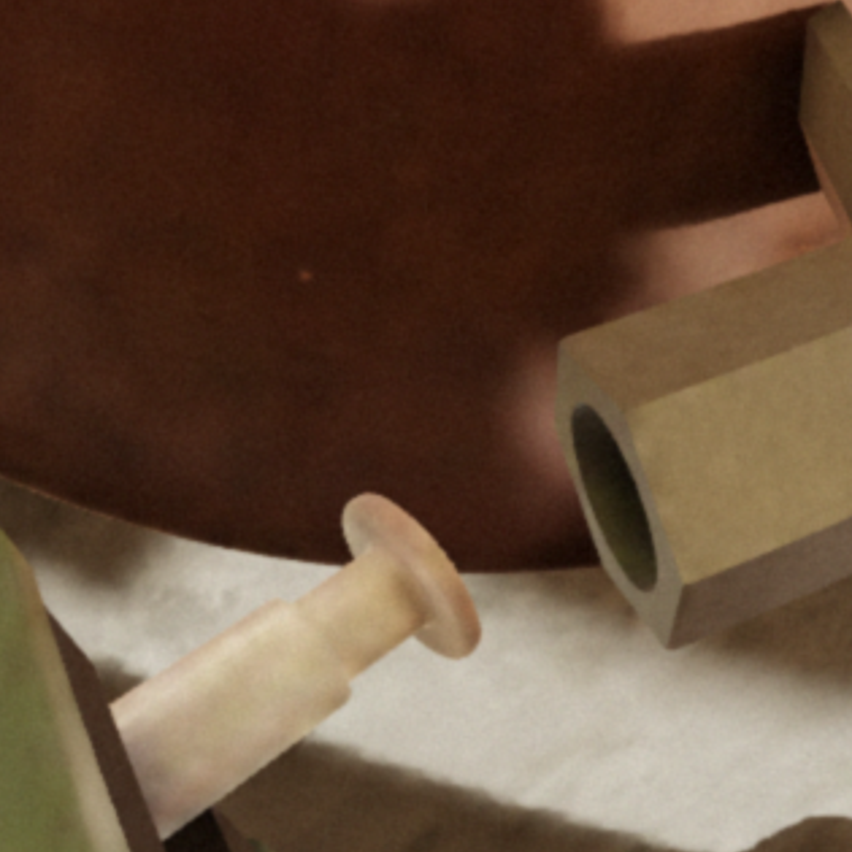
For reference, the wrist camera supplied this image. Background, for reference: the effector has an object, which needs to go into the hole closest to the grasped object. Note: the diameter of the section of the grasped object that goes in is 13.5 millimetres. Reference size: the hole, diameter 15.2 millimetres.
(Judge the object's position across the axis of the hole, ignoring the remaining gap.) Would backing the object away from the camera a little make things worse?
No
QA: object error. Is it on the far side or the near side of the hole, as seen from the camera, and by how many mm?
Near side, 2.2 mm
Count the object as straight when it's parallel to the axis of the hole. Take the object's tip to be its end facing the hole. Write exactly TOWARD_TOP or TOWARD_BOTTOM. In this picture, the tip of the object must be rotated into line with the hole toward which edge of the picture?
TOWARD_BOTTOM
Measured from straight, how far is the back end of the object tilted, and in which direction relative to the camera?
14°, toward the camera
